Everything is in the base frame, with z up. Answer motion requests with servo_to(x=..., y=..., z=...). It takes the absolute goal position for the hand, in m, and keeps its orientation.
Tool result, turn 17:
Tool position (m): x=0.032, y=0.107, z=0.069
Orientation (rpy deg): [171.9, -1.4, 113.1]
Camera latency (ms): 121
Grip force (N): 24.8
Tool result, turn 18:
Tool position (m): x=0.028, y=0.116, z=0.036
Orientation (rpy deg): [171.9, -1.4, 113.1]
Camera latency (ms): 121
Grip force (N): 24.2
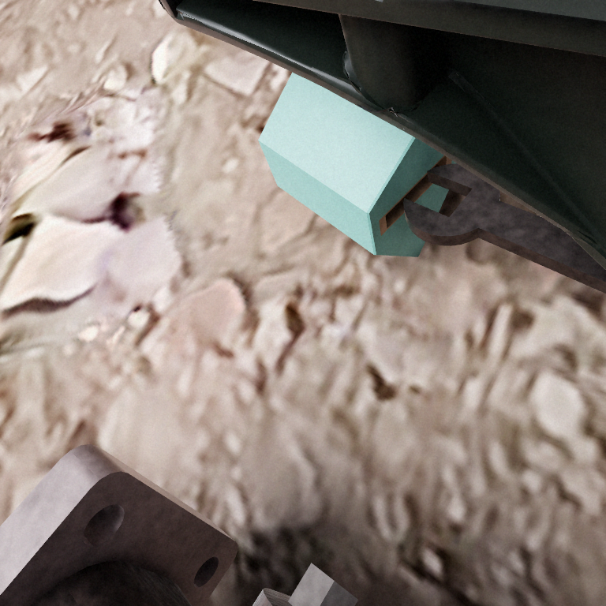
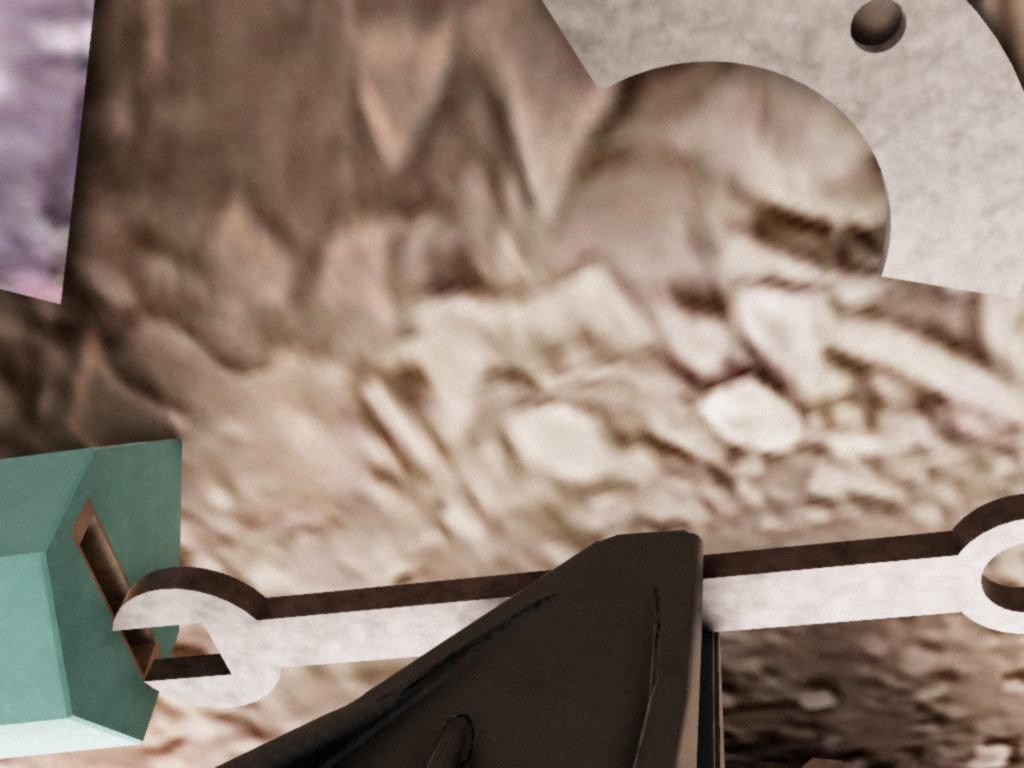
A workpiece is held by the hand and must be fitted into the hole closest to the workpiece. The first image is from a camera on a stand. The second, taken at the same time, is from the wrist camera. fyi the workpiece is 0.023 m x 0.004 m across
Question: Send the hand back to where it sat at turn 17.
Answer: servo_to(x=0.032, y=0.107, z=0.069)
